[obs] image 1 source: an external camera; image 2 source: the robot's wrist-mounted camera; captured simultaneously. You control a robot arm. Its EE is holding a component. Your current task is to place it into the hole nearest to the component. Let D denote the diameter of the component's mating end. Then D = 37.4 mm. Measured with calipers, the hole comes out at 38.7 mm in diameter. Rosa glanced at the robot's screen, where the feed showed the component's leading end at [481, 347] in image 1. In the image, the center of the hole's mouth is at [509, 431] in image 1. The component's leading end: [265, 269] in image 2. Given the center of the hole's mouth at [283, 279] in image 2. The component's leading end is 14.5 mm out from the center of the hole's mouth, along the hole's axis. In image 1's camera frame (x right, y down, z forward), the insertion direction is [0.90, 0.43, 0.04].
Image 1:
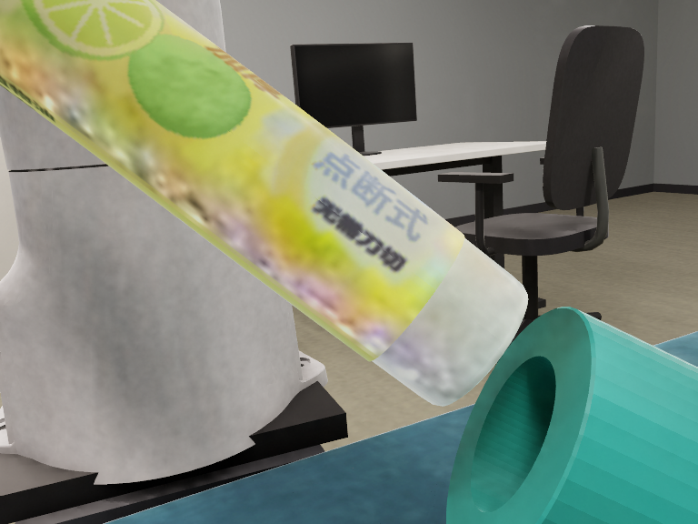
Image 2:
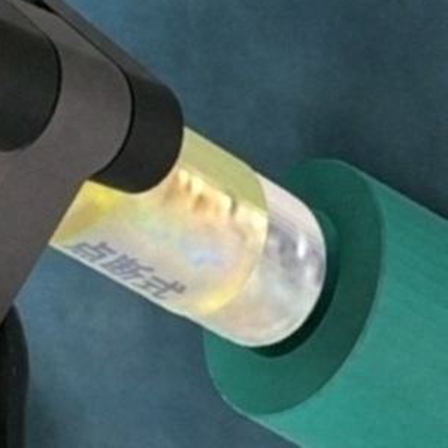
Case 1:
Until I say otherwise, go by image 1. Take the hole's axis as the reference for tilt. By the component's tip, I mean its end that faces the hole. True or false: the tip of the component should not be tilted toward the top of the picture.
False
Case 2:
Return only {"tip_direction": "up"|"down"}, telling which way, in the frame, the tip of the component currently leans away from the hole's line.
{"tip_direction": "down"}
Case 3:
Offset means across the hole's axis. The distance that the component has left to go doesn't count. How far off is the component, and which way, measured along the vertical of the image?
15.1 mm toward the top
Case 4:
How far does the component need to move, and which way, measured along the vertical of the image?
15.1 mm toward the bottom
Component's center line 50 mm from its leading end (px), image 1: [313, 220]
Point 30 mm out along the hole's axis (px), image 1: [396, 378]
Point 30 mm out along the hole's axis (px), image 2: [181, 220]
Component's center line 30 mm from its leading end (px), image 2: [168, 214]
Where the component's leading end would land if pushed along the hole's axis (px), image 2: [318, 299]
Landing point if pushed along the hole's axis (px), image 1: [536, 373]
